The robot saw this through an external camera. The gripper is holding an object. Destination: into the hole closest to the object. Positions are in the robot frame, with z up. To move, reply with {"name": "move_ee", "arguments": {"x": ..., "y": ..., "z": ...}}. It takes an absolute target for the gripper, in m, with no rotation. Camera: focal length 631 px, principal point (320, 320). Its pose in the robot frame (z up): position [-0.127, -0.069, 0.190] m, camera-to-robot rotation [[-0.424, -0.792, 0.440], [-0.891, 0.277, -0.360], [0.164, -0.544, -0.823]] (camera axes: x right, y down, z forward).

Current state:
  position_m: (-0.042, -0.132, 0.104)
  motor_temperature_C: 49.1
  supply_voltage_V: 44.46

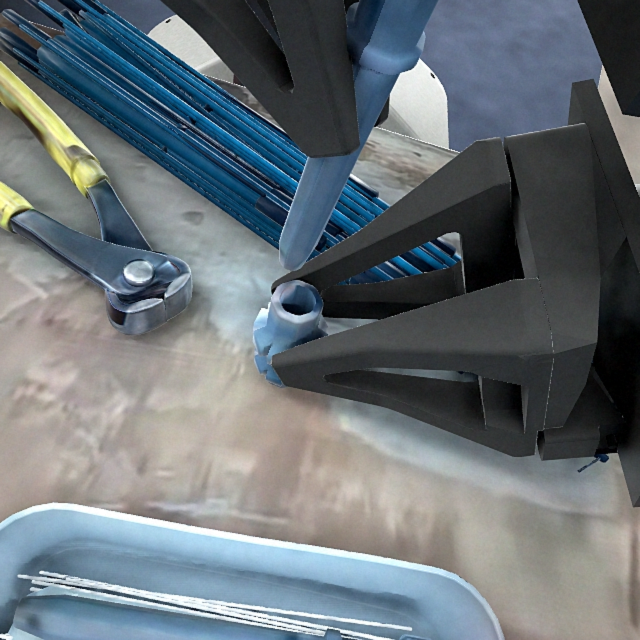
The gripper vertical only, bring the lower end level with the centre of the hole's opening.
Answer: {"name": "move_ee", "arguments": {"x": -0.042, "y": -0.132, "z": 0.092}}
